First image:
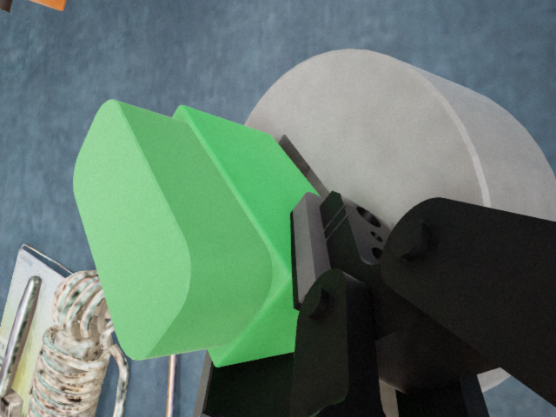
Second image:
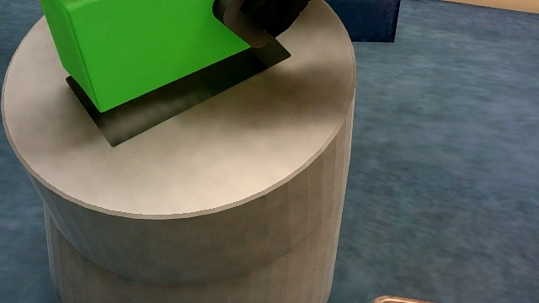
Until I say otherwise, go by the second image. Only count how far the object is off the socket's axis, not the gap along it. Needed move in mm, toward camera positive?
1.2 mm
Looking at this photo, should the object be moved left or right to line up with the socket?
It should be moved right.
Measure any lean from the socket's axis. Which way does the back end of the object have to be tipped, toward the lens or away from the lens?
Toward the lens
